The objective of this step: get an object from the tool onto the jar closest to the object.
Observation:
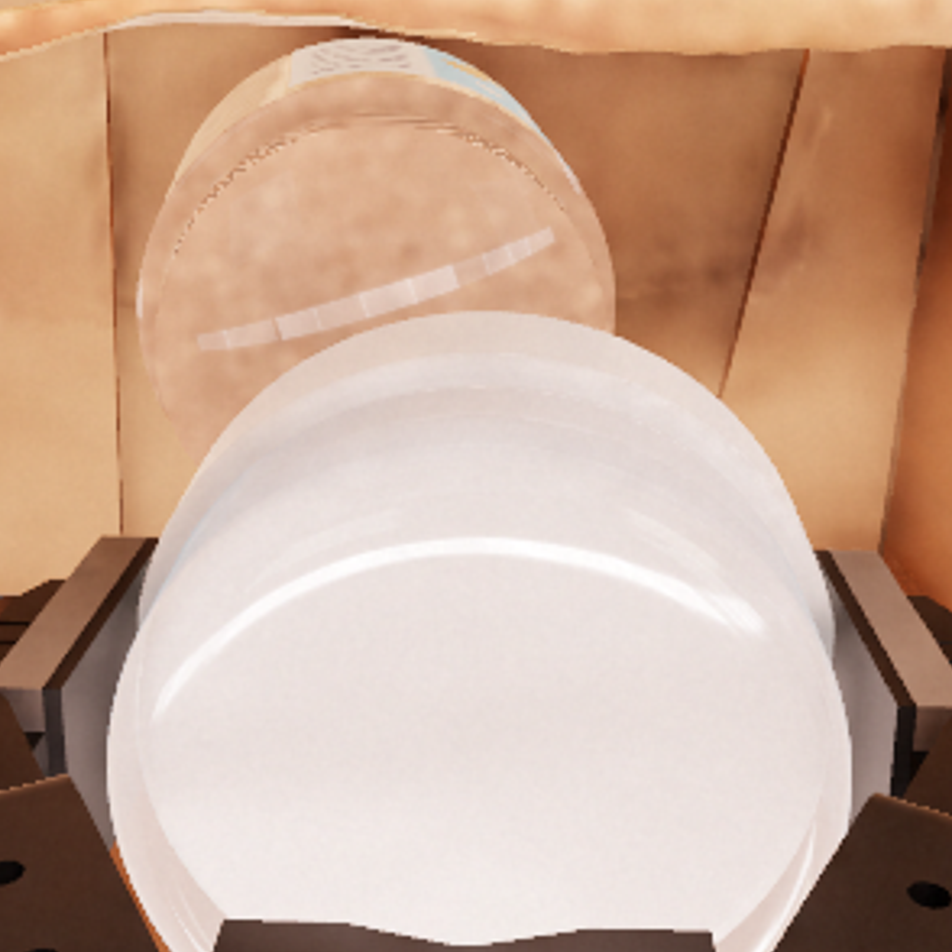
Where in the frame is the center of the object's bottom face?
x=487, y=618
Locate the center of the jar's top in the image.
x=385, y=353
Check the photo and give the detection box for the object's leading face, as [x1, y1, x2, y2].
[167, 310, 810, 883]
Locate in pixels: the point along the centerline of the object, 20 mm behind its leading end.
x=481, y=721
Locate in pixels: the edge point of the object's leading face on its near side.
x=439, y=313
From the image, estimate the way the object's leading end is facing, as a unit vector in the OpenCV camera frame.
[0.03, -0.33, 0.94]
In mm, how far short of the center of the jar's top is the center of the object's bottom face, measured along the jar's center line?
44.1 mm
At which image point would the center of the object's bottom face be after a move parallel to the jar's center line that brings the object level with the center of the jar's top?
x=452, y=455
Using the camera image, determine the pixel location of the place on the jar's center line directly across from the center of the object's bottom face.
x=402, y=494
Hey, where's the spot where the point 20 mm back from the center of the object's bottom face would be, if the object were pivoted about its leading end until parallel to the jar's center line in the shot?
x=510, y=725
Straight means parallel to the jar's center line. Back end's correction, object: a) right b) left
a
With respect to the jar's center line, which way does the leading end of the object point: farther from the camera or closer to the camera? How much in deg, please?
2.5° farther
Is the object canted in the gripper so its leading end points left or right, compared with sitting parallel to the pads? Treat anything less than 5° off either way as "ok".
ok
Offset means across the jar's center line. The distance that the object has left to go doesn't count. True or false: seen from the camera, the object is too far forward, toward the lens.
False
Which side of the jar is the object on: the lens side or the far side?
the far side
